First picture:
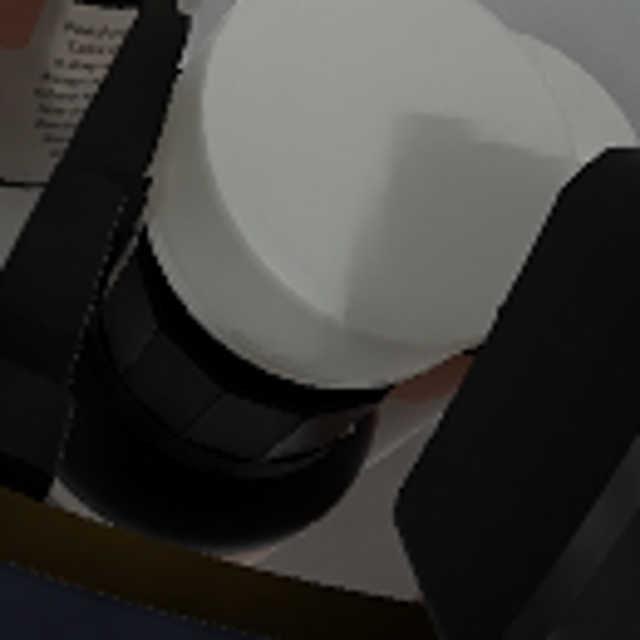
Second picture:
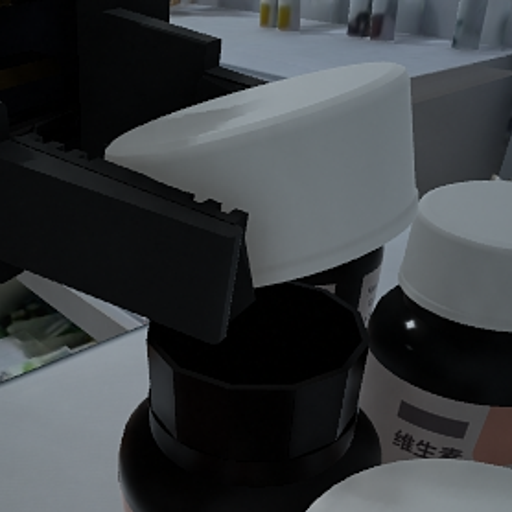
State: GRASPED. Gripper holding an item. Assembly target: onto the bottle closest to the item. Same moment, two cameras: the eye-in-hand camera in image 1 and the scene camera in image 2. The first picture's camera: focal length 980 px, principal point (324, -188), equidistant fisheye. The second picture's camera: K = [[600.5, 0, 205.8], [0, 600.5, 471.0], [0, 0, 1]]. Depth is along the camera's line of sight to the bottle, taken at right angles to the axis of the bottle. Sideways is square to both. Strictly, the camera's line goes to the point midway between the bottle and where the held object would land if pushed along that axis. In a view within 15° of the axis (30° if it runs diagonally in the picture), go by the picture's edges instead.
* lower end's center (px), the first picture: (333, 197)
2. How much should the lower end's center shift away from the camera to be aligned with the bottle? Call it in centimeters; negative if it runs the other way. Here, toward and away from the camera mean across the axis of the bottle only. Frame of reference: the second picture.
-0.12
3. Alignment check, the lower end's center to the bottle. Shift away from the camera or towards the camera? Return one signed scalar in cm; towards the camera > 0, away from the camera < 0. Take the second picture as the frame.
0.12
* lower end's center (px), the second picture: (270, 233)
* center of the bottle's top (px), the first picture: (287, 276)
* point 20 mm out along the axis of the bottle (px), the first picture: (356, 193)
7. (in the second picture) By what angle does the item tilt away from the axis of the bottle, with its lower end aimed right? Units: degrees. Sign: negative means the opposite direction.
14
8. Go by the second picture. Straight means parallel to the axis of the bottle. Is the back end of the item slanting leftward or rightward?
It slants leftward.
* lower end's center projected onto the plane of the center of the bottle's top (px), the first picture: (276, 267)
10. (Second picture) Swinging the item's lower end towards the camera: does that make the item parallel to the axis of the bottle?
no
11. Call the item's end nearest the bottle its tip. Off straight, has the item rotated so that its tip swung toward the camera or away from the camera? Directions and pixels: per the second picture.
Toward the camera
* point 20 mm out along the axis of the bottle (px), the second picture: (262, 217)
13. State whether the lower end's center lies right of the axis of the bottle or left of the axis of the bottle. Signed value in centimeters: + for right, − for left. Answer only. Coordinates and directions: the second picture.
0.15
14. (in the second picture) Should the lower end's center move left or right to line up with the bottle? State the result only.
left
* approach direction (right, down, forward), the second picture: [0.01, 0.73, 0.69]
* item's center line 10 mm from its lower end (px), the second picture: (259, 170)
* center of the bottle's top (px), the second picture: (255, 325)
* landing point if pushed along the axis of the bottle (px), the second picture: (264, 322)
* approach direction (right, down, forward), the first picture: [-0.44, 0.79, 0.43]
